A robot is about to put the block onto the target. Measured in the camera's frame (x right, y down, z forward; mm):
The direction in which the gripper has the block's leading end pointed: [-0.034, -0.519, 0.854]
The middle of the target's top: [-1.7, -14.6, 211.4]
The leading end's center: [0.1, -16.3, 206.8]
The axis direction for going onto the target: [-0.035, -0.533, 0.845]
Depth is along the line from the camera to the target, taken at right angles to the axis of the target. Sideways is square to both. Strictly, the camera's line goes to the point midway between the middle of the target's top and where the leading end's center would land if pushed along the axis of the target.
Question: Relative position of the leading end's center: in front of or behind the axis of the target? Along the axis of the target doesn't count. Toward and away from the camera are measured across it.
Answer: In front

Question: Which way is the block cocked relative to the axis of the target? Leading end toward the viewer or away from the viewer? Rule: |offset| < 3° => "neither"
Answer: neither

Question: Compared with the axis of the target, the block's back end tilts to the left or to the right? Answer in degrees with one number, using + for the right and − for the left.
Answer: 0.0

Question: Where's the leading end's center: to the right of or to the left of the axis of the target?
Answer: Right
